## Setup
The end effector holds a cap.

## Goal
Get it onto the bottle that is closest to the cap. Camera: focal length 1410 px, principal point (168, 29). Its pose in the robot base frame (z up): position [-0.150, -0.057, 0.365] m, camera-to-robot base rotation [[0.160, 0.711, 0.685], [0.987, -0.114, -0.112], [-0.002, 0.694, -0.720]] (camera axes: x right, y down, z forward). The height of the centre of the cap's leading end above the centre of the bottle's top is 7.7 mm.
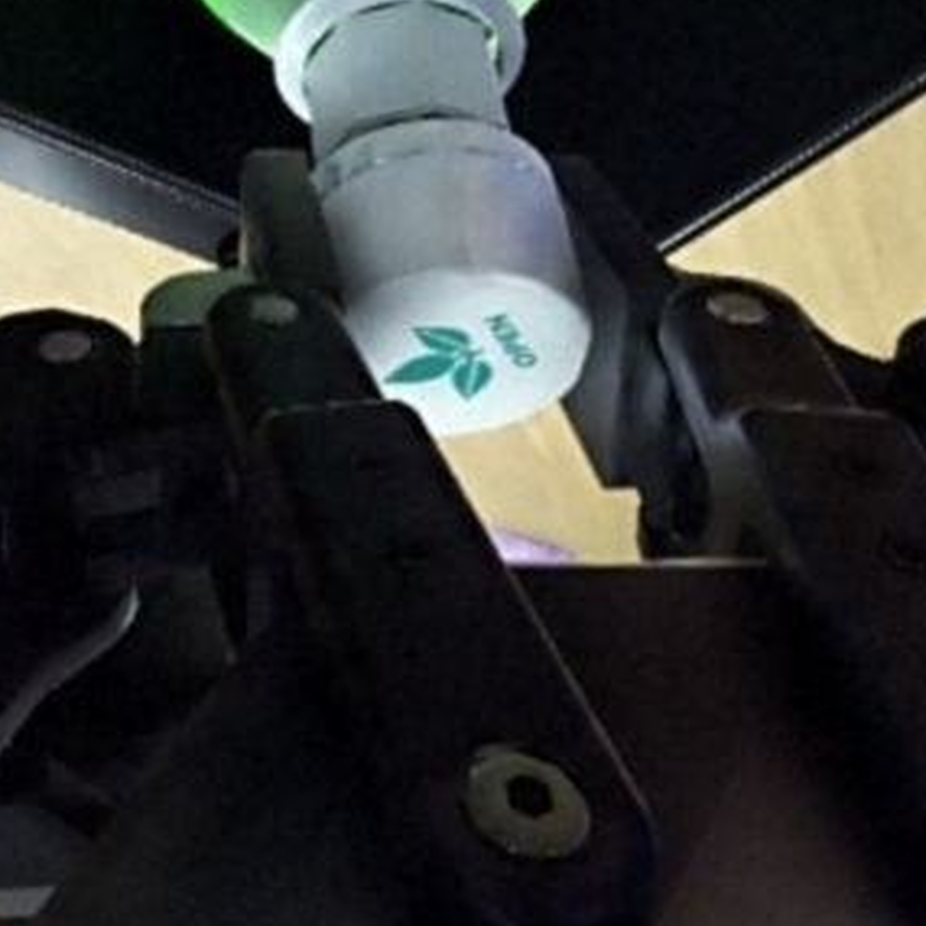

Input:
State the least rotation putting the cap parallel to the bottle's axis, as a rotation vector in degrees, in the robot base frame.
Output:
[1, 2, 0]

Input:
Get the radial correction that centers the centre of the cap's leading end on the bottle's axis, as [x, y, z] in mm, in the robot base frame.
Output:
[2.9, 0.2, 0.0]

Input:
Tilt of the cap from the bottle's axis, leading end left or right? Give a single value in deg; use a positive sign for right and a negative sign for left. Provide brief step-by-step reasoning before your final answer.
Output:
Leading end at (422, 208)
20 mm back along its center line: (450, 354)
If it were straight, that would be at (447, 359)
The difference has a component of 3.6 px right
At about 9.77 px/mm, that's 3.6 / 9.77 = 0.4 mm
Its back end leans asin(0.4 / 20) = 1° that way, so its leading end points left
=> -1

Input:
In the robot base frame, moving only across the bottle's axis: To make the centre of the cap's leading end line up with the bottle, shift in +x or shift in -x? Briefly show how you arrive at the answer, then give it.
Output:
Move right ≈ 0.1 mm, along [-0.06, 1.00, 0.00]
Move away from the camera ≈ 2.9 mm, along [1.00, 0.06, 0.00]
x: 0.1 × -0.06 + 2.9 × 1.0 = 2.9 mm
=> +x

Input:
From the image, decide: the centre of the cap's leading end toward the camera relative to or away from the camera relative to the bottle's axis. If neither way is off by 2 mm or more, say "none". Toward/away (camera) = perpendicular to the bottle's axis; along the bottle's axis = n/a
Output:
toward

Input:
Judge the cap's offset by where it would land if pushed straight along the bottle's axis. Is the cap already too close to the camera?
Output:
Yes

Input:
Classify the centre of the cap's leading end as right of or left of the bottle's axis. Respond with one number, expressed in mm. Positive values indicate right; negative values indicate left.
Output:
-0.1

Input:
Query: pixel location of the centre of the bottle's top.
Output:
(417, 172)

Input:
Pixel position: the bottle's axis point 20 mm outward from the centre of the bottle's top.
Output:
(440, 313)

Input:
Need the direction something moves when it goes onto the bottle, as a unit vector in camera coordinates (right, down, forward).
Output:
[0.00, -0.69, 0.72]

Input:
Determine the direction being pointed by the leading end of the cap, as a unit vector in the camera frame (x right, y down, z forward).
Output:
[-0.01, -0.67, 0.75]

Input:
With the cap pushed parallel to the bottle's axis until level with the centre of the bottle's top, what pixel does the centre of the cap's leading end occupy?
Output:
(414, 156)

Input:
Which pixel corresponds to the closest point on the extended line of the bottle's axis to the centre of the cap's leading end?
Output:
(426, 223)
